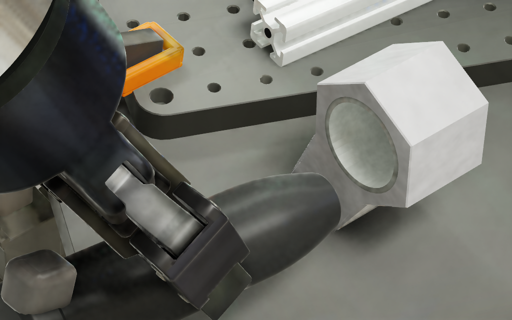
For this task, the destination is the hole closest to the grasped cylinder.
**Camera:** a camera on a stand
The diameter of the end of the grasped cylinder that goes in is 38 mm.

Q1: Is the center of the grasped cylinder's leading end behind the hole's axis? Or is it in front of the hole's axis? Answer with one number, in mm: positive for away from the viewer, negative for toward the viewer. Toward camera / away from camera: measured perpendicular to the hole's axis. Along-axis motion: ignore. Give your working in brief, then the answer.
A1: Leading end at [322, 200], hole at [360, 145]
Gap along the axis ≈ 23.4 mm
Pushed straight in, it lands at [363, 176]
Its miss has a component of 12.8 px away from the viewer
Scale that way ≈ 1.36 px/mm
Offset = 12.8 / 1.36 = 9.4 mm
=> 9.4
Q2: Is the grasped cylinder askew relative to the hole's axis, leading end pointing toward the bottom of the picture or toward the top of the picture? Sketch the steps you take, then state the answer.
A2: Leading end at [322, 200]
50 mm back along its center line: [228, 242]
If it were straight, that would be at [229, 253]
The difference has a component of 10.1 px toward the top of the picture
At about 2.55 px/mm, that's 10.1 / 2.55 = 4.0 mm
Its back end leans asin(4.0 / 50) = 5° that way, so its leading end points toward the bottom of the picture
=> Down
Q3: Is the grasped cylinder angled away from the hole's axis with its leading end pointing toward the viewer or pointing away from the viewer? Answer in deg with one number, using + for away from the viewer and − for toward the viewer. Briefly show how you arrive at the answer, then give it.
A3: If it were straight, the grasped cylinder would be seen about 58° from end-on
It's seen about 54° from end-on
Its back end leans 58 - 54 = 4° toward the viewer, so its leading end points away from the viewer
=> 4
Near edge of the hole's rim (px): [384, 131]
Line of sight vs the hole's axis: 56 degrees
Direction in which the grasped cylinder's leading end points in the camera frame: [0.76, -0.32, 0.56]
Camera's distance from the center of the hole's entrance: 65.4 cm
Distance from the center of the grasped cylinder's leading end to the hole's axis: 15.2 mm
